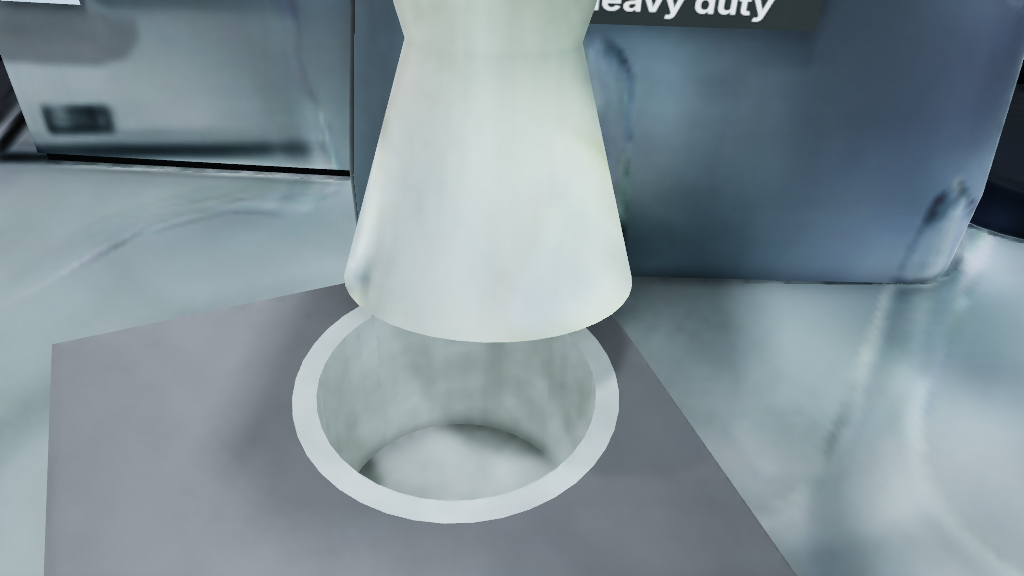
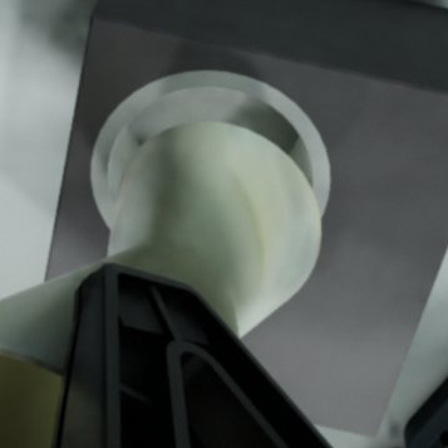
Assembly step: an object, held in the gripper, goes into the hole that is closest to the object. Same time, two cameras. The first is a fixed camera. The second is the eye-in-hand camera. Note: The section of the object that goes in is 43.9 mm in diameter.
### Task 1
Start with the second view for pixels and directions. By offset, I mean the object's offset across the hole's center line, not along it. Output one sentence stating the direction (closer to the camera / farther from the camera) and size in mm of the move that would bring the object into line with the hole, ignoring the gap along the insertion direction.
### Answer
Move it 4.7 mm farther from the camera.
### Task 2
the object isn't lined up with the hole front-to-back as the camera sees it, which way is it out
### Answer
forward, toward the camera
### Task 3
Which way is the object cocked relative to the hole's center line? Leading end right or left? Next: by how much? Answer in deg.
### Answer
Right, 12 degrees
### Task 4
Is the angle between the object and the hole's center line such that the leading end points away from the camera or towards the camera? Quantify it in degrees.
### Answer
Away, 7 degrees
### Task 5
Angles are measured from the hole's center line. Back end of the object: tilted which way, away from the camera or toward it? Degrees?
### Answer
Toward the camera, 7°
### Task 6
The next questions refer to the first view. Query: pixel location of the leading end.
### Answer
[489, 270]
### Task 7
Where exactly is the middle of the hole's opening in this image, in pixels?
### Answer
[457, 384]
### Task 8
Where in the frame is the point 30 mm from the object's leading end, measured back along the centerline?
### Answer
[493, 75]
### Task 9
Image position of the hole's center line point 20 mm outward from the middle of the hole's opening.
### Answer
[456, 297]
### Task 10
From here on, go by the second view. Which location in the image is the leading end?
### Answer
[214, 222]
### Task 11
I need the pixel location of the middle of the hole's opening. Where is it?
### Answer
[209, 180]
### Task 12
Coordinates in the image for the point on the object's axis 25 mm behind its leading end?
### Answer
[182, 279]
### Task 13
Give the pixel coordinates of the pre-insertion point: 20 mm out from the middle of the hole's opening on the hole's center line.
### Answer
[205, 227]
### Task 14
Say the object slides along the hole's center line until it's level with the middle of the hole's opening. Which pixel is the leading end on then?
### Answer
[218, 163]
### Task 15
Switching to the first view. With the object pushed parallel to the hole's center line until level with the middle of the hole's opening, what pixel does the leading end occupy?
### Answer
[486, 382]
